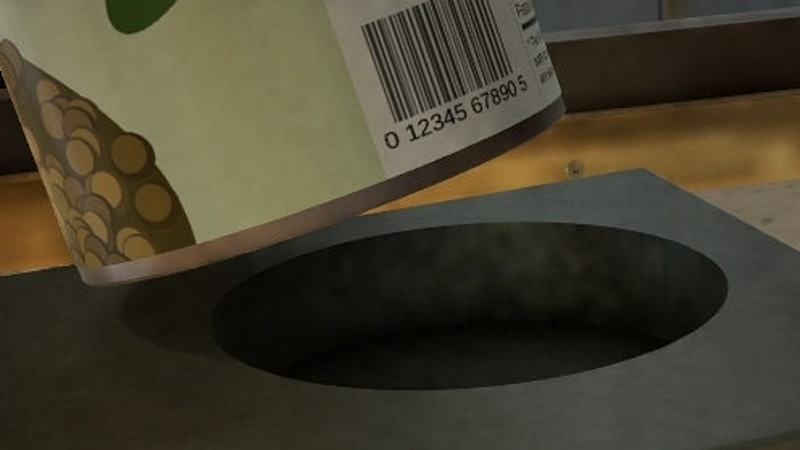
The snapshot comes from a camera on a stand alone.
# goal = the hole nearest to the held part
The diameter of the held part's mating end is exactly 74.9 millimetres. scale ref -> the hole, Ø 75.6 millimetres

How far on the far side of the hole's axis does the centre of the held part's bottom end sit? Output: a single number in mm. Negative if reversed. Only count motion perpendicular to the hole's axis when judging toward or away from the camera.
7.3
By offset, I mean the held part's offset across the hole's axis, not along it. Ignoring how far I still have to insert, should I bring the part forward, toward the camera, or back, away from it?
I should bring it forward.
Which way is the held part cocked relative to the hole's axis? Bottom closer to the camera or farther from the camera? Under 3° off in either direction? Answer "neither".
Closer
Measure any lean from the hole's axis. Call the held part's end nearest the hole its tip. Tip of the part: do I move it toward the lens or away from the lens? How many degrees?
Away from the lens, 9°
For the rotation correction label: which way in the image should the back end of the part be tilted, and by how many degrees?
Right, 15°
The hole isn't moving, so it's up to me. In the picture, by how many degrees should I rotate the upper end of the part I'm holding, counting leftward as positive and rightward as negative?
-15°
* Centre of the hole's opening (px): (468,297)
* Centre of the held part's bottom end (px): (326,194)
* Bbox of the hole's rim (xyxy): [209, 221, 727, 390]
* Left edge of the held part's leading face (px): (85,278)
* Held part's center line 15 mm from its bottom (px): (291,97)
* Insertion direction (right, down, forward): [0.07, 0.95, 0.31]
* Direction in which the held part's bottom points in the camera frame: [0.32, 0.93, 0.17]
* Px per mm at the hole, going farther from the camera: 2.2
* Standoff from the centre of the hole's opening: 15.3 mm
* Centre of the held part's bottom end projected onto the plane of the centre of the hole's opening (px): (335,293)
